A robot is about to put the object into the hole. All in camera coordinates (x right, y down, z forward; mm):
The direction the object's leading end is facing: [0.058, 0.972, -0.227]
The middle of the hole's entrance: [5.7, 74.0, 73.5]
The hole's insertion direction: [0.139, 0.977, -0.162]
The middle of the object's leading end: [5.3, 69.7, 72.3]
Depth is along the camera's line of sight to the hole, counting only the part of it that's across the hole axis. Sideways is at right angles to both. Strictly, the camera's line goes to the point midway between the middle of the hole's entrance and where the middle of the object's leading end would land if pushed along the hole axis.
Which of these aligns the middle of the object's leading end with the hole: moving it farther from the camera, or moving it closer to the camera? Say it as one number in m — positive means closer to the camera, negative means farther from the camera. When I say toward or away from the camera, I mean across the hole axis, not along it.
-0.002
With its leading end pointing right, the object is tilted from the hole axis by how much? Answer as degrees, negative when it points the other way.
-5
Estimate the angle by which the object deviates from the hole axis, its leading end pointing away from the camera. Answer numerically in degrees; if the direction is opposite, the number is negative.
-4
